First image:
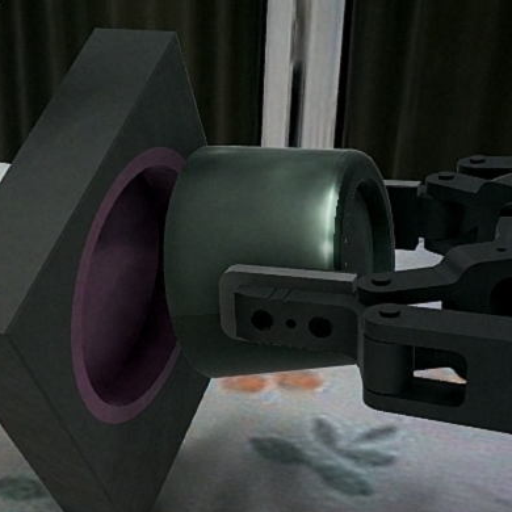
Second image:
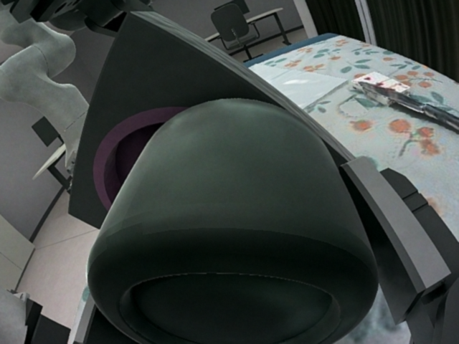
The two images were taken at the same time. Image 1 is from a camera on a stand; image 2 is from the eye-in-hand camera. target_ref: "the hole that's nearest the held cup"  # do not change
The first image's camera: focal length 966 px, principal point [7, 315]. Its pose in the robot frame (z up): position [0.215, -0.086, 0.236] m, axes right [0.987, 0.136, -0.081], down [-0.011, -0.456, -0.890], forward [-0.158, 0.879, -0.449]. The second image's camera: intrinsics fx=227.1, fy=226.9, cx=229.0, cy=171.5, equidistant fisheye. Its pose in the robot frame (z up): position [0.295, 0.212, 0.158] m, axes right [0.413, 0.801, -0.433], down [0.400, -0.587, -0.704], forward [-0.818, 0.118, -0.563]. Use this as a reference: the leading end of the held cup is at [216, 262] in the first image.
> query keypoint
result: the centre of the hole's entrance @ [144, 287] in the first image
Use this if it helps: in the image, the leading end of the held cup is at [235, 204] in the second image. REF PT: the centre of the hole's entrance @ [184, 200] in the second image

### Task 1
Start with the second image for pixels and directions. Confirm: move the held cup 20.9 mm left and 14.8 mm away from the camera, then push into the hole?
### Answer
Not yet. Swing the held cup's rear end 4° right and 11° away from the camera, pivoting on its leading end. Then make that move, and guide it straight in.
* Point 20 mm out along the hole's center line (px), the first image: [201, 299]
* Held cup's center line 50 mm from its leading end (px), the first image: [369, 257]
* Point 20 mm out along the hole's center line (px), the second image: [178, 236]
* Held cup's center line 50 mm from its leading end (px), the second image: [229, 336]
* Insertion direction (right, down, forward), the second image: [-0.01, -0.62, 0.78]
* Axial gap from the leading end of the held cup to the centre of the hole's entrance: 13.6 mm
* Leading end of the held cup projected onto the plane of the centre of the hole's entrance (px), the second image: [234, 180]
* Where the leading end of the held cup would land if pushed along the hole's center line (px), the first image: [179, 255]
